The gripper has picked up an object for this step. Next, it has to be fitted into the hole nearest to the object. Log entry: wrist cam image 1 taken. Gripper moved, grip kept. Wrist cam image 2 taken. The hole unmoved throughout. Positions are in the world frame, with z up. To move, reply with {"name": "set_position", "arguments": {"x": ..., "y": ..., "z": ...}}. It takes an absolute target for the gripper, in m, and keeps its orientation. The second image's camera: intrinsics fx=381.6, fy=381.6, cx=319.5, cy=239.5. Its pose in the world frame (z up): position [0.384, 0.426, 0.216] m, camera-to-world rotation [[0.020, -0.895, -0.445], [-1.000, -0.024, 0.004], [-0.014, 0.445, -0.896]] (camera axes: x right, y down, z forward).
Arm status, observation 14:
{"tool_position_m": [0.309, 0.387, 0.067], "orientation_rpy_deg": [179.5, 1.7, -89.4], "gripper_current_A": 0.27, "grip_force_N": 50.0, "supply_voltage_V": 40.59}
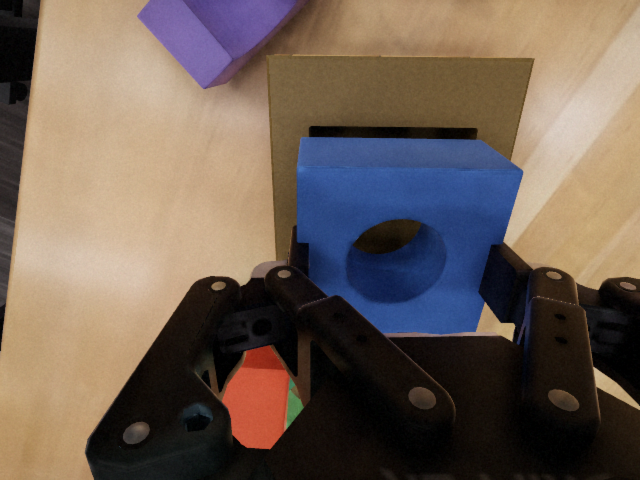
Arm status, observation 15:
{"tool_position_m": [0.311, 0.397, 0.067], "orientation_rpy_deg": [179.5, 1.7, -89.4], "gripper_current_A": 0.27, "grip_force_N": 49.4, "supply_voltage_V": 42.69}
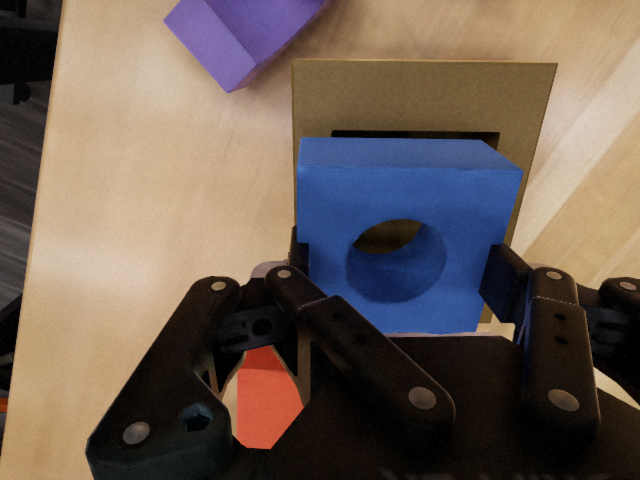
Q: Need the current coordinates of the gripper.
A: [0.311, 0.397, 0.067]
